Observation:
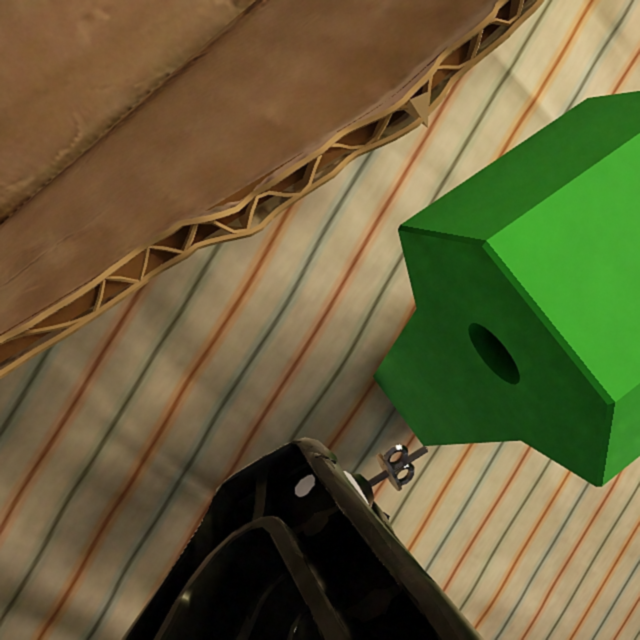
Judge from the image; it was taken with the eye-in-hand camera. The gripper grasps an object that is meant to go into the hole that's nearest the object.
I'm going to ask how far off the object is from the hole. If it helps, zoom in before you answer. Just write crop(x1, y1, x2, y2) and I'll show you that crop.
crop(280, 290, 580, 590)
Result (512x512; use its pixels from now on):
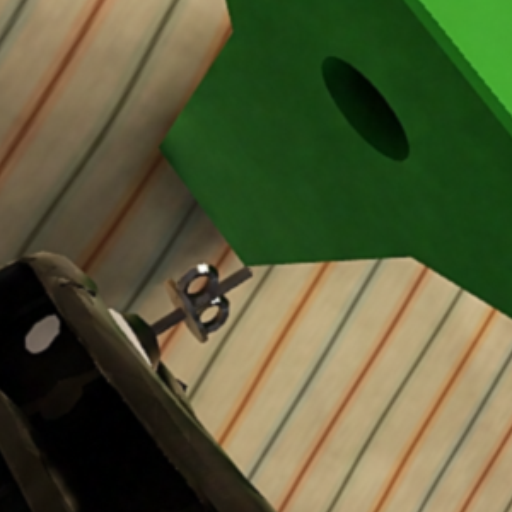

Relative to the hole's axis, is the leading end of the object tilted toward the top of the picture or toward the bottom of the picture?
down

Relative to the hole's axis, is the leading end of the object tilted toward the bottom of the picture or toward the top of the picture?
down

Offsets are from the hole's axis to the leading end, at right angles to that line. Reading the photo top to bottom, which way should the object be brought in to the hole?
Toward the top

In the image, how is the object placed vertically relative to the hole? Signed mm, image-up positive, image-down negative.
-4.2 mm
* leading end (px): (251, 269)
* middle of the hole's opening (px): (364, 108)
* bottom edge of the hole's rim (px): (405, 160)
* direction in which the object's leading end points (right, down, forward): [0.86, -0.49, 0.17]
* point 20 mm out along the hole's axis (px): (137, 276)
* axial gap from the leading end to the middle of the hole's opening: 13.5 mm
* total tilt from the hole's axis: 4.9°
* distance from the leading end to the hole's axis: 4.2 mm
